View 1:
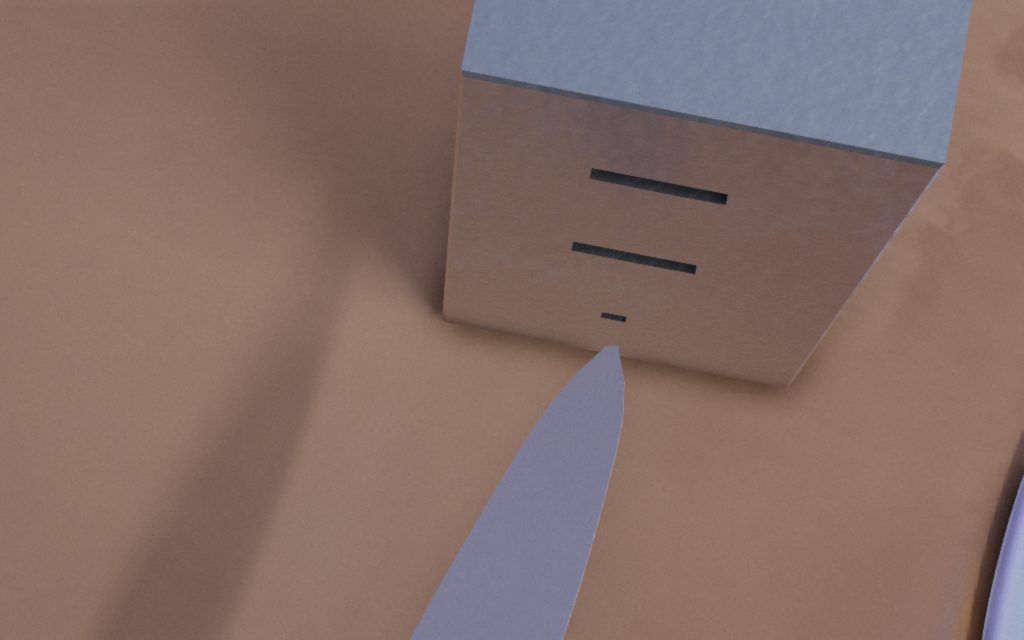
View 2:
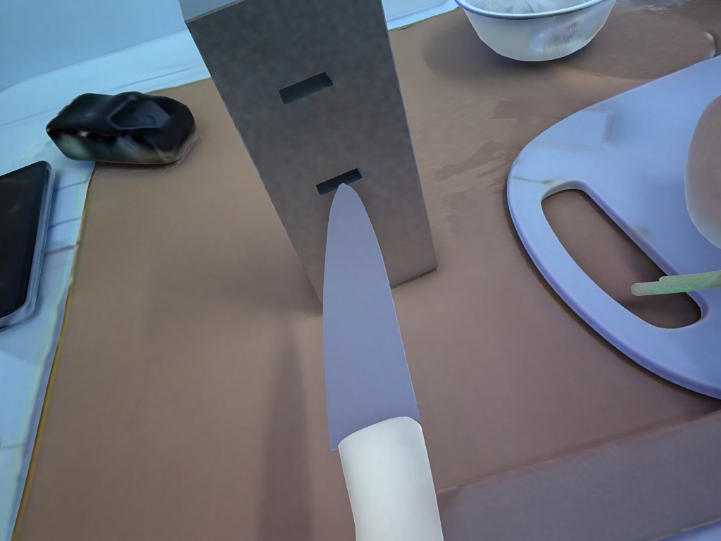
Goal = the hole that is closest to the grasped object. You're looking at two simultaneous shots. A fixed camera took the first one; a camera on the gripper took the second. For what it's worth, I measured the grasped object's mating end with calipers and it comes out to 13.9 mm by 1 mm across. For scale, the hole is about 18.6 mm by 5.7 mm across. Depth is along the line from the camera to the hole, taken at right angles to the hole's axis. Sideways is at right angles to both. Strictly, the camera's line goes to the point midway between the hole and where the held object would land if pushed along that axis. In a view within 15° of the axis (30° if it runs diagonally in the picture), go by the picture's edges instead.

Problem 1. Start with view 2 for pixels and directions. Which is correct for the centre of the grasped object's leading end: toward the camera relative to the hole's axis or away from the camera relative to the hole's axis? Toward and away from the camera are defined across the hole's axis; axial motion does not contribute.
toward

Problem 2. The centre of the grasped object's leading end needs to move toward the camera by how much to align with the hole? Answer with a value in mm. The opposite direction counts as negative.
-10

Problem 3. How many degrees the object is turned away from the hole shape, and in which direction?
9° counterclockwise

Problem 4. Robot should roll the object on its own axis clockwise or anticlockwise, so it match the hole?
clockwise

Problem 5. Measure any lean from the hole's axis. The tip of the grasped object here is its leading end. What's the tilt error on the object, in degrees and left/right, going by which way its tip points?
12° right

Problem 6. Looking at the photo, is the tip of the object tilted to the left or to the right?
To the right.
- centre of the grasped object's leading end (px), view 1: (614, 345)
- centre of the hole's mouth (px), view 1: (634, 258)
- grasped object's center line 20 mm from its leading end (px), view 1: (561, 472)
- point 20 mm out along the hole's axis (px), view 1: (609, 389)
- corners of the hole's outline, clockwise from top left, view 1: (573, 241), (698, 265), (694, 274), (571, 250)
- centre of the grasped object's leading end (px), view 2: (342, 184)
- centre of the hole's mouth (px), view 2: (339, 181)
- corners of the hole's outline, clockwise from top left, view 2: (315, 185), (359, 166), (362, 178), (320, 196)
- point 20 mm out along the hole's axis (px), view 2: (354, 210)
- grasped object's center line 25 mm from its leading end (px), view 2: (348, 227)
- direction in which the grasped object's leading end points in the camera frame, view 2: [-0.10, -0.68, 0.72]
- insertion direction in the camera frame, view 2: [-0.31, -0.65, 0.69]
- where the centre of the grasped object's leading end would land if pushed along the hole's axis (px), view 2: (330, 162)
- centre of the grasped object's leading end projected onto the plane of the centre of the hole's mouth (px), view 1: (634, 241)

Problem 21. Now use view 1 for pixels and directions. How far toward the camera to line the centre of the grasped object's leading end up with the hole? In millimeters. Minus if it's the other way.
-10
